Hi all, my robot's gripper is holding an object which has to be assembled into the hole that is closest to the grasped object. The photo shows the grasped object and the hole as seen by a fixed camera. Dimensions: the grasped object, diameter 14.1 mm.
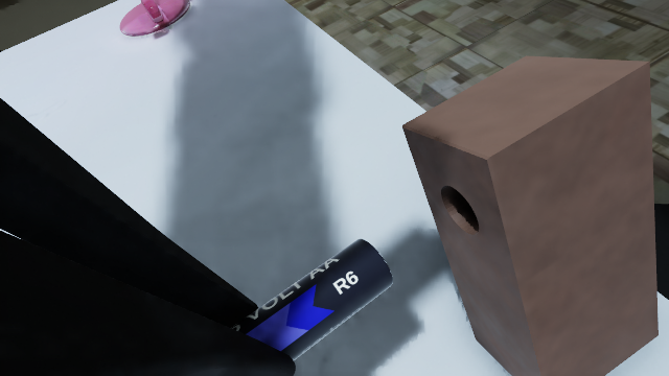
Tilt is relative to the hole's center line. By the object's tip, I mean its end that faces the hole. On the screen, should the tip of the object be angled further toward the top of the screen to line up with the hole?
No

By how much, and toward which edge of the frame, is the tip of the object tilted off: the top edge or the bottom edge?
4° toward the top edge

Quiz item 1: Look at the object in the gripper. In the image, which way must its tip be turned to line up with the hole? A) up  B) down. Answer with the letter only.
B

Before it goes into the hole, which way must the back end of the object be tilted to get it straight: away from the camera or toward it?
The back end must be tilted 9° away from the camera.
